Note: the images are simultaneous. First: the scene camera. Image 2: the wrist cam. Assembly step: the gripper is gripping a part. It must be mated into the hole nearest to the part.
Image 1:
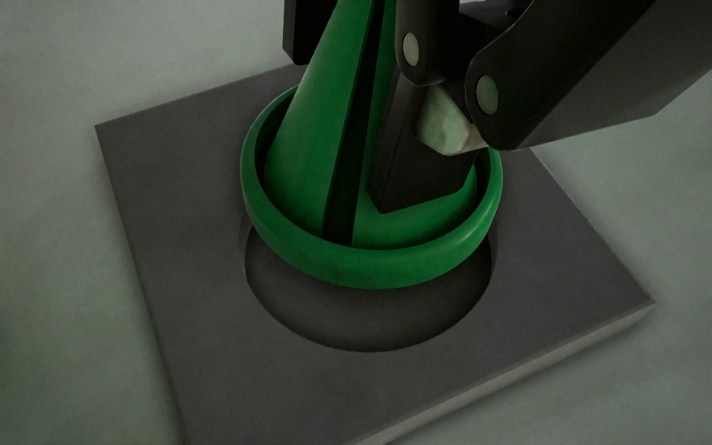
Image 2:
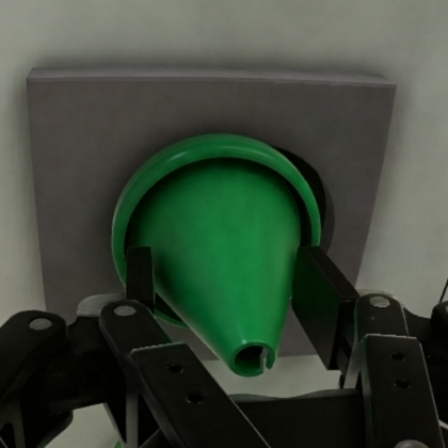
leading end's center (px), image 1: (370, 180)
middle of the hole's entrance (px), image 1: (367, 229)
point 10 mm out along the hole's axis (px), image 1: (367, 209)
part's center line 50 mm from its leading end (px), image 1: (386, 28)
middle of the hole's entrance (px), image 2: (240, 235)
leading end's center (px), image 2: (215, 232)
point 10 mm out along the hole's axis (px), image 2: (245, 251)
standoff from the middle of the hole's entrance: 6.6 mm
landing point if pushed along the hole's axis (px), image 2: (212, 222)
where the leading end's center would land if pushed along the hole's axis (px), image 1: (369, 194)
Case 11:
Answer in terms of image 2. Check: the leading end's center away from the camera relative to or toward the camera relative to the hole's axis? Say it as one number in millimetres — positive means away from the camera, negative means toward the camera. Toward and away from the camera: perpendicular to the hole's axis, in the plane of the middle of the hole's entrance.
-8.9
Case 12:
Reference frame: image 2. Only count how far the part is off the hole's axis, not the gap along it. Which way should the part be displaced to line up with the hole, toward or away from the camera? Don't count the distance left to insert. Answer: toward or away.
away
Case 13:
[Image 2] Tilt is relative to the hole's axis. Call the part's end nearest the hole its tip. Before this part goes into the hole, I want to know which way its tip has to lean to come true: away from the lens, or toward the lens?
Toward the lens
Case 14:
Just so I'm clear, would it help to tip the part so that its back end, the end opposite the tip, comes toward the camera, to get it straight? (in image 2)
No
